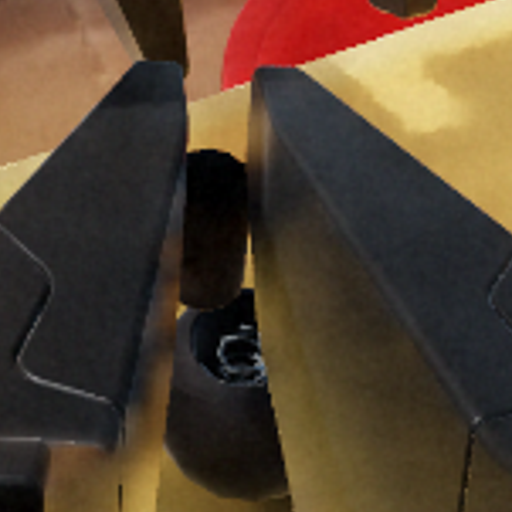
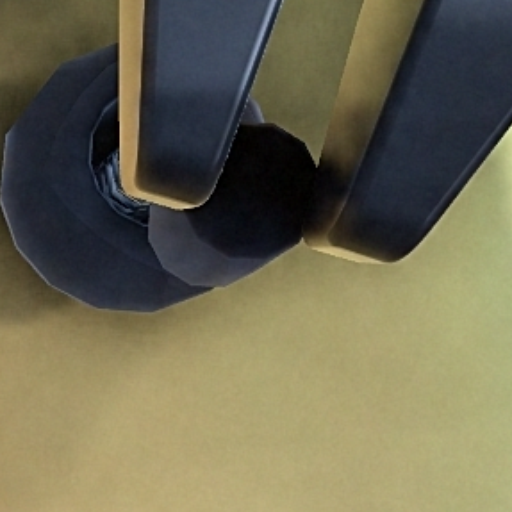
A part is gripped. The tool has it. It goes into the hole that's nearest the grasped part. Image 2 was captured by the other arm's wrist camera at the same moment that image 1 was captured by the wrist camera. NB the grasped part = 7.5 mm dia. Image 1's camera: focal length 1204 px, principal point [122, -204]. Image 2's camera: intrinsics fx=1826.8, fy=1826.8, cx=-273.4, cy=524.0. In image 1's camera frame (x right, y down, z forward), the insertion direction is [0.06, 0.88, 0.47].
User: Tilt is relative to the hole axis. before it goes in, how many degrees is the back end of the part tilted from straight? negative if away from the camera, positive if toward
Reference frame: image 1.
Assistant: -3°

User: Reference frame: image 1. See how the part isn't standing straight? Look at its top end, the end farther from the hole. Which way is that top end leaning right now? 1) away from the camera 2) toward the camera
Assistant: 1

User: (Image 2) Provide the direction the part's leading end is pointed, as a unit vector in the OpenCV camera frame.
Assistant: [0.08, 0.00, 1.00]

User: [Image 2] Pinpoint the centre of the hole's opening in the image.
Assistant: [163, 153]

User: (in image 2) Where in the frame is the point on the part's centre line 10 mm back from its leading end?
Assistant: [242, 197]

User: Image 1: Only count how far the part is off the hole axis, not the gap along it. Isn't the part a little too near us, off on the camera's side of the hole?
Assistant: No

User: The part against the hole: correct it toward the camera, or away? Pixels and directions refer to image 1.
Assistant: toward the camera

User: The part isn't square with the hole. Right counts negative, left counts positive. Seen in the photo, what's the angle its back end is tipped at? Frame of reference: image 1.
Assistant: -6°

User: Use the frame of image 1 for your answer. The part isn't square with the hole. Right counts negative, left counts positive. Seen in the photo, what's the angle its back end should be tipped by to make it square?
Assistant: 6°

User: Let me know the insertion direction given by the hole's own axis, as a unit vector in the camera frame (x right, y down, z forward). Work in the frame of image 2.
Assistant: [-0.03, 0.02, 1.00]

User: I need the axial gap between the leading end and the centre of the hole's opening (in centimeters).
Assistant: 0.3

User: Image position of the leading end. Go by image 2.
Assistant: [209, 226]

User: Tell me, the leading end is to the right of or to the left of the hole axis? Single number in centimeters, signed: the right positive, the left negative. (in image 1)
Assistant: -0.4

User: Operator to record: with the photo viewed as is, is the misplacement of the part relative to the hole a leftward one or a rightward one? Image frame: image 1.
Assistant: Leftward

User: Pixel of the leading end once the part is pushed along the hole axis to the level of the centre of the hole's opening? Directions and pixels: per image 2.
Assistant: [196, 234]

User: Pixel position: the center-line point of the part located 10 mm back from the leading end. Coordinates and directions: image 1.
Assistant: [209, 197]

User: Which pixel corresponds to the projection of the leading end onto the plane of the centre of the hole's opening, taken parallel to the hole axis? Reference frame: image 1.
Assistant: [203, 299]

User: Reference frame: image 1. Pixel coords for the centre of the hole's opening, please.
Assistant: [243, 338]

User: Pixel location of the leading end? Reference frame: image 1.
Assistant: [202, 280]

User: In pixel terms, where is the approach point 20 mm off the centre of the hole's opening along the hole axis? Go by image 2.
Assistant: [267, 67]

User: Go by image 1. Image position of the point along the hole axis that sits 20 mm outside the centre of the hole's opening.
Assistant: [239, 177]
